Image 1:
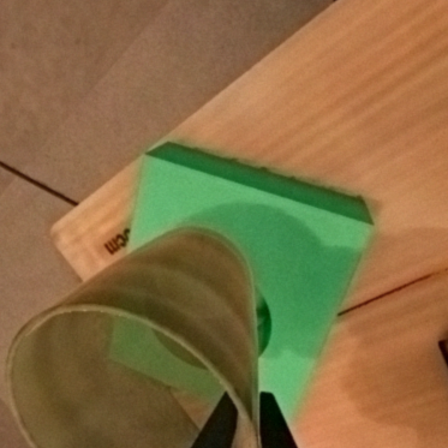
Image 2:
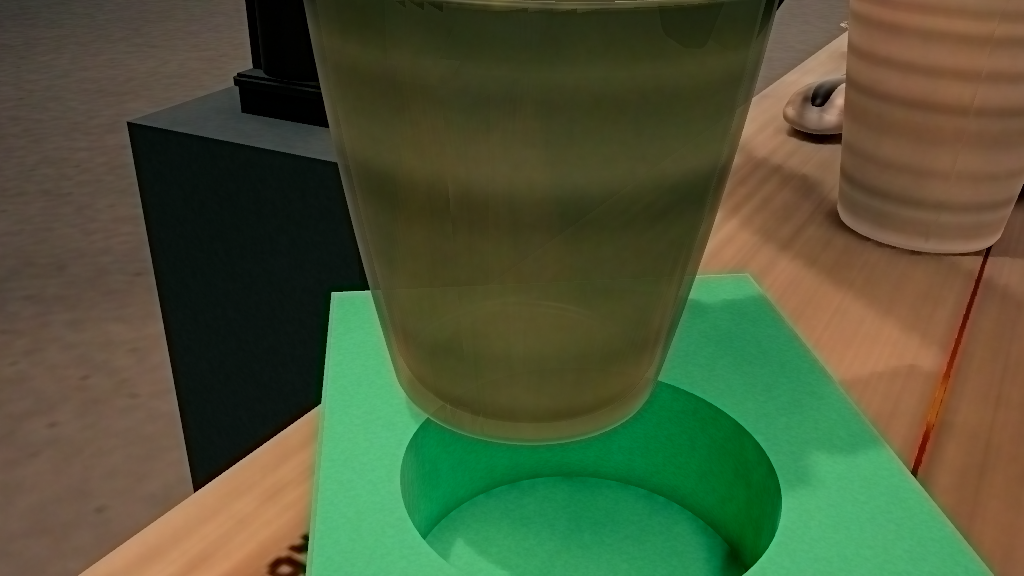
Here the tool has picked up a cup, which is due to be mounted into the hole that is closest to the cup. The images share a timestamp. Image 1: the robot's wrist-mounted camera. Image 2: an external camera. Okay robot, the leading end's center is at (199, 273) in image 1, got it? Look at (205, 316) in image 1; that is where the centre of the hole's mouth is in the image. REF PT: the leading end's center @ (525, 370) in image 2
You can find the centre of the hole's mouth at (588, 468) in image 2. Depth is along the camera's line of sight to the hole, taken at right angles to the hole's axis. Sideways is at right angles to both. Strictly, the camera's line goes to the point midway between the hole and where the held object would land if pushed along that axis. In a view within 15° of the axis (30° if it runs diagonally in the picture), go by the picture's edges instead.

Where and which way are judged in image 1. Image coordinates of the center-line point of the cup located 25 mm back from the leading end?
(183, 304)
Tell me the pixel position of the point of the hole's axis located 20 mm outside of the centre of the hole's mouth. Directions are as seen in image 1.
(193, 343)
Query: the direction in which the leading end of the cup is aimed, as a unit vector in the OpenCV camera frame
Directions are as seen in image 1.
[0.27, -0.26, 0.93]
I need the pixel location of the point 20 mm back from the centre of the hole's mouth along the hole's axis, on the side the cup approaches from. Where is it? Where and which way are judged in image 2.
(595, 378)
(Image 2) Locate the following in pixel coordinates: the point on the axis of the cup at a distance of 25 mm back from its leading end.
(529, 263)
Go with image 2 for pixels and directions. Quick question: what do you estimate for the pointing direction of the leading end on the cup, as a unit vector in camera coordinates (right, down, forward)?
[-0.02, 0.89, 0.46]
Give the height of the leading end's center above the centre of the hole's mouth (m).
0.0047
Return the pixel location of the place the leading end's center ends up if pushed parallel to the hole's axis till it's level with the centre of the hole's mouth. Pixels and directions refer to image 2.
(525, 389)
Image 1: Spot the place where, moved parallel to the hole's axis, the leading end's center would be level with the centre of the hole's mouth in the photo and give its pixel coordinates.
(202, 268)
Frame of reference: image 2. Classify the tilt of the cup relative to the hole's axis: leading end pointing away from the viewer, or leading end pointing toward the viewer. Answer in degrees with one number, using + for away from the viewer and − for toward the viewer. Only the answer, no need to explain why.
0
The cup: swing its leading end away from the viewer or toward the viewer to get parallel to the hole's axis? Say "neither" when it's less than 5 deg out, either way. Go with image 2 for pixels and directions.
neither
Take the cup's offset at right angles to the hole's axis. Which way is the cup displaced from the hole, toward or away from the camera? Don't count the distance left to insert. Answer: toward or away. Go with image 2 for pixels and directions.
away
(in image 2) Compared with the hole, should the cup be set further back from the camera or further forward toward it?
Further forward
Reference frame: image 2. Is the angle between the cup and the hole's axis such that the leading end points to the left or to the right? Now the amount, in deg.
0 deg
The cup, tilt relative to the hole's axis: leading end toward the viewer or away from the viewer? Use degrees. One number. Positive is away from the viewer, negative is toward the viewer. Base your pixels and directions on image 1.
0
